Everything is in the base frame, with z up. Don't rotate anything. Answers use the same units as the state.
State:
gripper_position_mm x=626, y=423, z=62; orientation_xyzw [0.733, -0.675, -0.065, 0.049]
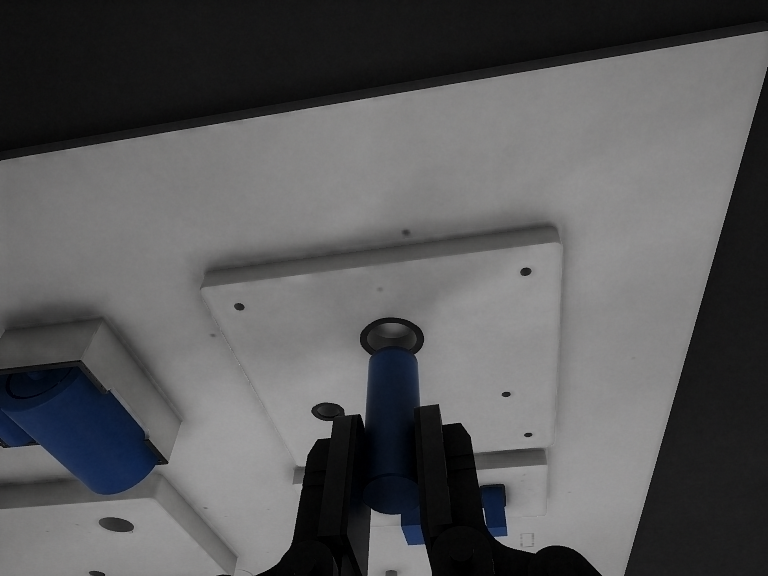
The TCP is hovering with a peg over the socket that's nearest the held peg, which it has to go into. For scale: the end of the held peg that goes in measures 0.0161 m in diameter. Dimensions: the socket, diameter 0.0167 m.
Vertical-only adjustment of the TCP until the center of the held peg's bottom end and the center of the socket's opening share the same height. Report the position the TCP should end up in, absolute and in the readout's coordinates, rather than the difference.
x=626, y=423, z=51

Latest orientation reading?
[0.733, -0.675, -0.065, 0.049]
